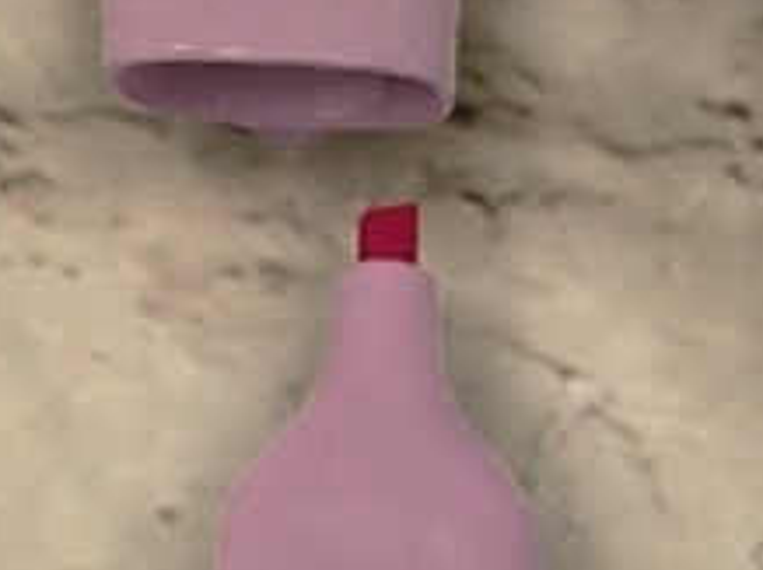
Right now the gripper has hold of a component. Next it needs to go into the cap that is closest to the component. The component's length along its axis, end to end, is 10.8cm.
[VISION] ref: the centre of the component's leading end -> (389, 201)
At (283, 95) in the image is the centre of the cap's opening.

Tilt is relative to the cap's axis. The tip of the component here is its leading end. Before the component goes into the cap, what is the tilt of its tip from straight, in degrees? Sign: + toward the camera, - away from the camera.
-12.1°
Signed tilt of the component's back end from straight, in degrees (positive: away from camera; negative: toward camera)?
-12.1°
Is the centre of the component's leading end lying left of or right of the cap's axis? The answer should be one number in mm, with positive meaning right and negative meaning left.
+7.4
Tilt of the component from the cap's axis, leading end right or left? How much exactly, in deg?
Right, 1.0 deg
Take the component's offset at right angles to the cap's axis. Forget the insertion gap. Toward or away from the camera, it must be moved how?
Away from the camera
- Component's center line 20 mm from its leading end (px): (382, 483)
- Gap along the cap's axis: 7.2 mm
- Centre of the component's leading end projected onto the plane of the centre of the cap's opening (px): (391, 92)
